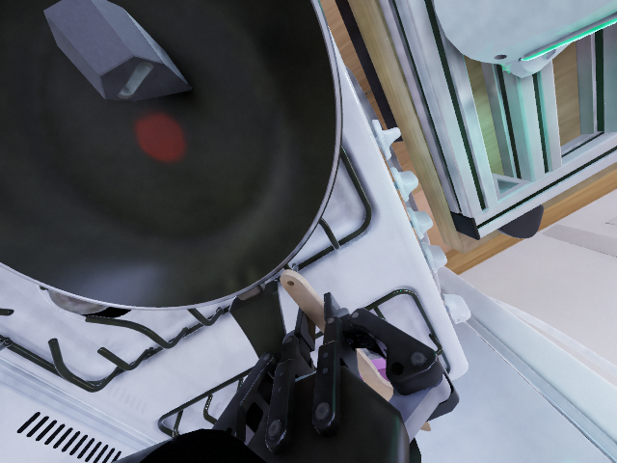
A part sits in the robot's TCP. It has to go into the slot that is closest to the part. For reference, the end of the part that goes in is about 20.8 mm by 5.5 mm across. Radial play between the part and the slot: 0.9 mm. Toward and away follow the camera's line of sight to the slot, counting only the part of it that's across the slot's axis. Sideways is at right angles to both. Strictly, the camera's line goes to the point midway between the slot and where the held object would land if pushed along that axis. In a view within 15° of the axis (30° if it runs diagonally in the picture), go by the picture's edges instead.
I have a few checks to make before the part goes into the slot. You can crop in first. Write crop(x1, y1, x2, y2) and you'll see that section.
crop(30, 40, 380, 390)
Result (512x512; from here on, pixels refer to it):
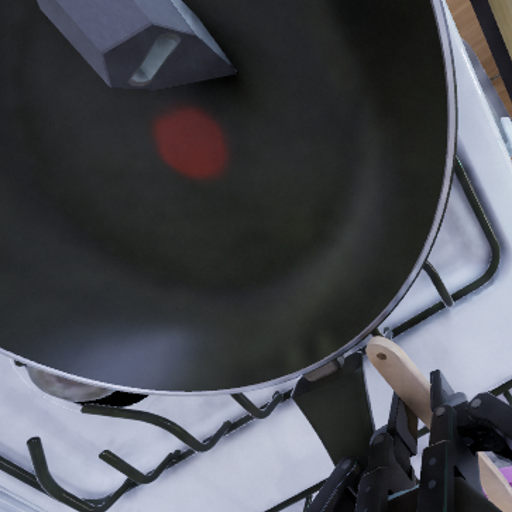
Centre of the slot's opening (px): (154, 61)
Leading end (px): (372, 340)
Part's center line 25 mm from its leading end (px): (397, 369)
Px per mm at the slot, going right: 2.8
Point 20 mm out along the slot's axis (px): (196, 113)
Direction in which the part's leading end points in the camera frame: [-0.52, -0.75, -0.40]
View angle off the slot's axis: 63 degrees
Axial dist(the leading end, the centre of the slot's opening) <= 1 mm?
No
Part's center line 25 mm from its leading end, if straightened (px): (398, 371)
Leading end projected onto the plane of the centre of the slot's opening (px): (146, 65)
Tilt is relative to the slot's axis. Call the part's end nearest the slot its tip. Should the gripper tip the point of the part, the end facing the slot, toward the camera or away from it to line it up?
Away from it
